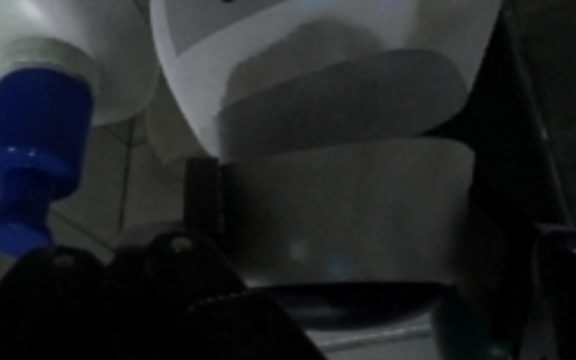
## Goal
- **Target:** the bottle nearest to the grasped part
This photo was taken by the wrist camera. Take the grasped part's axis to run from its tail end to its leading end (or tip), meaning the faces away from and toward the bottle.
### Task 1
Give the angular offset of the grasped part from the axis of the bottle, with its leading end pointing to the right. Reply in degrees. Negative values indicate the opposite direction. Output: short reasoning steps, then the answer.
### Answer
Leading end at (327, 167)
30 mm back along its center line: (334, 308)
If it were straight, that would be at (336, 296)
The difference has a component of 2.8 px to the left
At about 5.08 px/mm, that's 2.8 / 5.08 = 0.6 mm
Its tail end leans asin(0.6 / 30) = 1° that way, so its leading end points to the right
Answer: +1

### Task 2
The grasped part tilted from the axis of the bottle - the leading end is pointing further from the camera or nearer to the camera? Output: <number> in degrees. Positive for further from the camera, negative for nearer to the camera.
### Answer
-20
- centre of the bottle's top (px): (325, 119)
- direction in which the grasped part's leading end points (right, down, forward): [0.01, -0.97, 0.26]
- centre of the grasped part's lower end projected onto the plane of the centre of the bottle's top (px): (324, 125)
